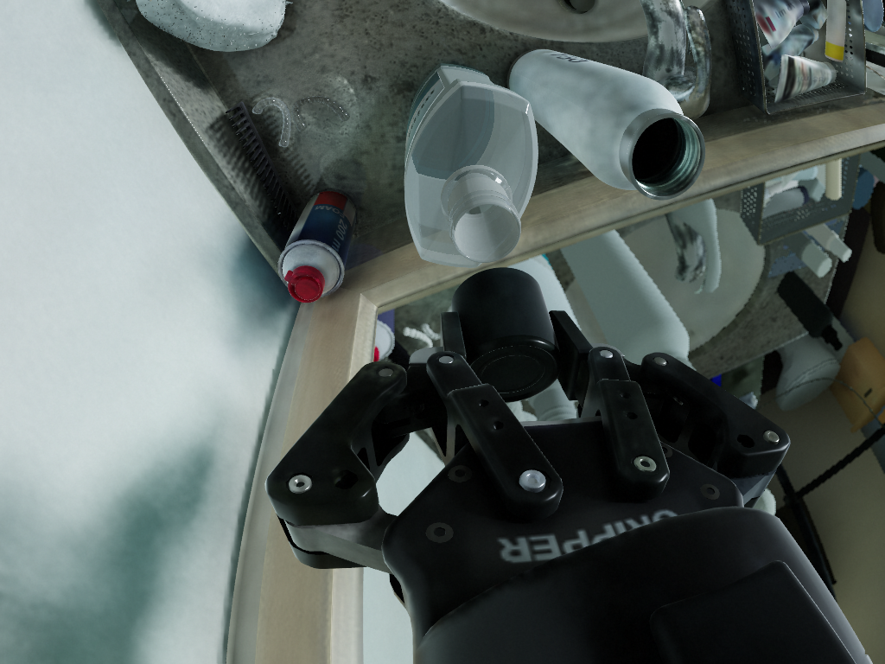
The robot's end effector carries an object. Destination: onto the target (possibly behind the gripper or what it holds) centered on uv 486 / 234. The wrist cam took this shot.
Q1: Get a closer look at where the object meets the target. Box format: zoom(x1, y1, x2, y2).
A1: zoom(410, 140, 660, 390)
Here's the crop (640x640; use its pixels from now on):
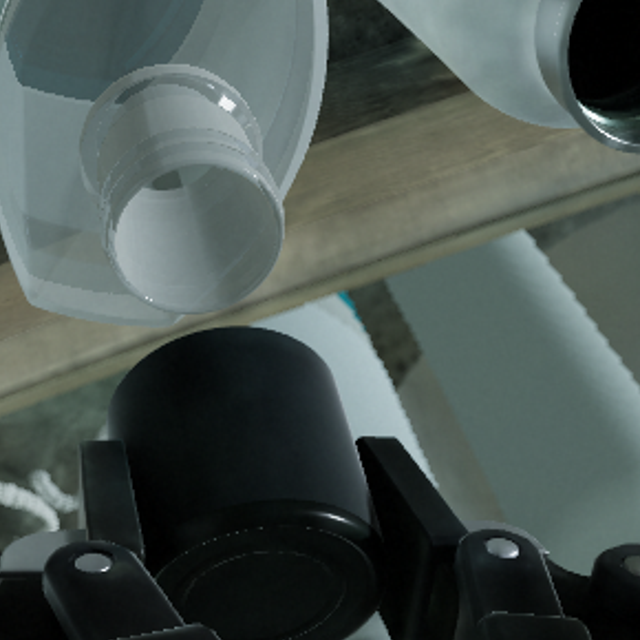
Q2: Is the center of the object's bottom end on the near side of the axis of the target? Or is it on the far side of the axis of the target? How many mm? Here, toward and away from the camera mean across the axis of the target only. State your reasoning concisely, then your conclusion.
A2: Leading end at (223, 416), target at (197, 241)
Gap along the axis ≈ 32.7 mm
Pushed straight on, it lands at (196, 314)
Its miss has a component of 70.3 px to the far side
Scale that way ≈ 4.31 px/mm
Offset = 70.3 / 4.31 = 16.3 mm
So: Far side, 16.3 mm
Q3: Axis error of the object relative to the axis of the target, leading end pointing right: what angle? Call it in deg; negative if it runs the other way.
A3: +2
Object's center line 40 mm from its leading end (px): (258, 599)
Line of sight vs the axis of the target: 30°
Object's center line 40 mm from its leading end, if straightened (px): (266, 585)
